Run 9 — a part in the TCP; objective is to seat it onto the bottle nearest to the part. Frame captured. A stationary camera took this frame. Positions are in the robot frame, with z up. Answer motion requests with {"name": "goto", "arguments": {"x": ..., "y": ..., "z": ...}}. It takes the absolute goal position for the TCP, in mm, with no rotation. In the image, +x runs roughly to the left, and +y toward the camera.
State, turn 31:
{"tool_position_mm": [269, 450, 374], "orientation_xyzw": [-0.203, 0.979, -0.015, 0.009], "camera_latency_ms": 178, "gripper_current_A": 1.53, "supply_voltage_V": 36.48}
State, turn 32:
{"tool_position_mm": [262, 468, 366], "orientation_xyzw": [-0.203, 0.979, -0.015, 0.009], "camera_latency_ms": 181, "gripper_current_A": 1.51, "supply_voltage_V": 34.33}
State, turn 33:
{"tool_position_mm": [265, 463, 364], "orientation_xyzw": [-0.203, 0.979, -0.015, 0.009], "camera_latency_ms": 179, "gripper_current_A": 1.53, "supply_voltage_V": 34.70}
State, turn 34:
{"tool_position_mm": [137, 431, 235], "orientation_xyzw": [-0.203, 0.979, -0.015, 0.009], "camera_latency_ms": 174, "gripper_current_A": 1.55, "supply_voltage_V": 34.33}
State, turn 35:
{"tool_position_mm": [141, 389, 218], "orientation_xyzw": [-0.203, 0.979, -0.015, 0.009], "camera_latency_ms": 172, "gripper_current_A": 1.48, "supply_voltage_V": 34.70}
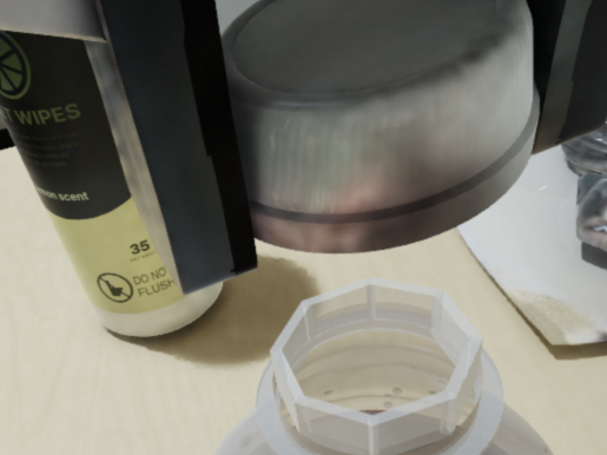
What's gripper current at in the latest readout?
1.48 A

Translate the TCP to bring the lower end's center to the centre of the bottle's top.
{"name": "goto", "arguments": {"x": 140, "y": 391, "z": 194}}

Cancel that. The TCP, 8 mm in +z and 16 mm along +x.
{"name": "goto", "arguments": {"x": 157, "y": 389, "z": 226}}

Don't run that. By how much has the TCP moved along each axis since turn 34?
[4, -42, -17]
